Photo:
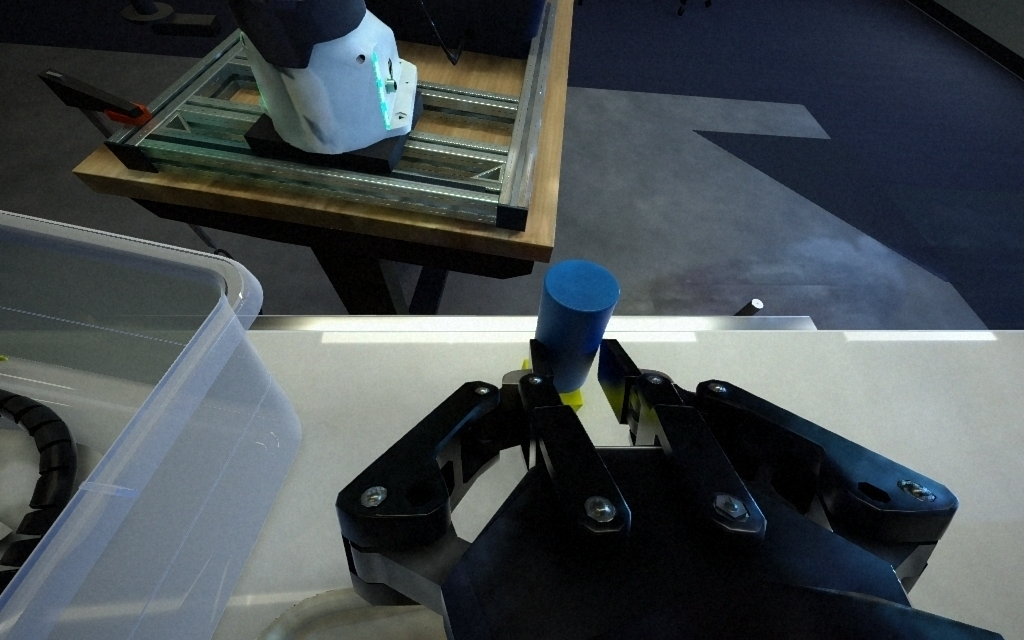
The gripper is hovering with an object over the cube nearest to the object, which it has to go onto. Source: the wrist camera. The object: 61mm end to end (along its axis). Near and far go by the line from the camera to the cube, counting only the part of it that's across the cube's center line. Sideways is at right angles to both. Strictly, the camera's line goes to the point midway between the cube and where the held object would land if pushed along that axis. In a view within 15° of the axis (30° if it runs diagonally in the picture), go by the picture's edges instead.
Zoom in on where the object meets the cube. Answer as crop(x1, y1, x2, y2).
crop(450, 230, 650, 430)
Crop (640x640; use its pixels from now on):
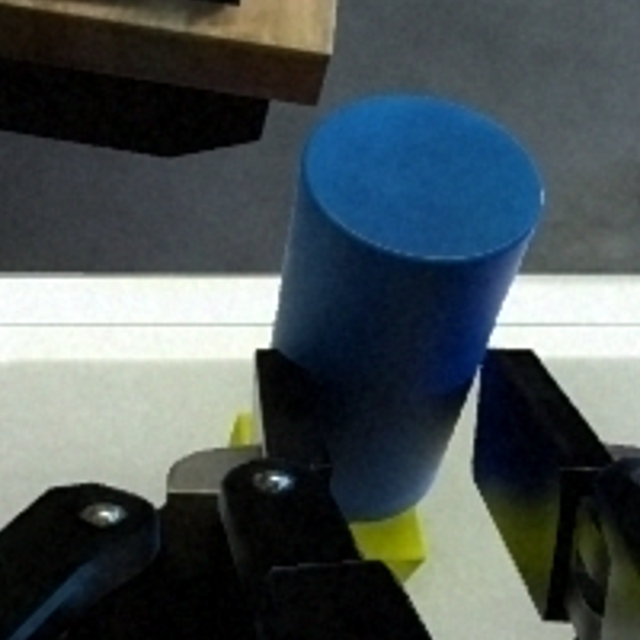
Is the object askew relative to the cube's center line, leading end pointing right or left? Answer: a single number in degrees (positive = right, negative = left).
6
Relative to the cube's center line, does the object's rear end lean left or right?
Left
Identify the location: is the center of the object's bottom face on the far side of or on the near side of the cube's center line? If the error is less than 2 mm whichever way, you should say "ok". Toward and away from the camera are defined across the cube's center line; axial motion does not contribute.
Far side
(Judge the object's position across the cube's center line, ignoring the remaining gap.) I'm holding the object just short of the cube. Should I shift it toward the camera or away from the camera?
I should shift it toward the camera.
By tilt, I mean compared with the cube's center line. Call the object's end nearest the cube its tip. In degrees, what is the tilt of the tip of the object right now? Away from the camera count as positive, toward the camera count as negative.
-8°
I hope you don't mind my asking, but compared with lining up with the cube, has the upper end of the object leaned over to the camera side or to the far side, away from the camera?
Far side
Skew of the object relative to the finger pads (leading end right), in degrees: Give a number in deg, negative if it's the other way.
-3
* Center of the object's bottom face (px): (347, 443)
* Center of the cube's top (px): (330, 483)
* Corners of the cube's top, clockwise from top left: (235, 411), (395, 400), (430, 560), (258, 574)
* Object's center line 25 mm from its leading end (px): (375, 349)
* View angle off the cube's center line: 24°
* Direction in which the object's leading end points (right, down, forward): [-0.07, 0.65, 0.76]
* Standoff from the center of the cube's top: 6 mm
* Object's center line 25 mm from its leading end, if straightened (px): (383, 375)
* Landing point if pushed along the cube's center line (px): (340, 457)
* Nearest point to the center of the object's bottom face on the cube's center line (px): (337, 470)
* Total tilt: 10°
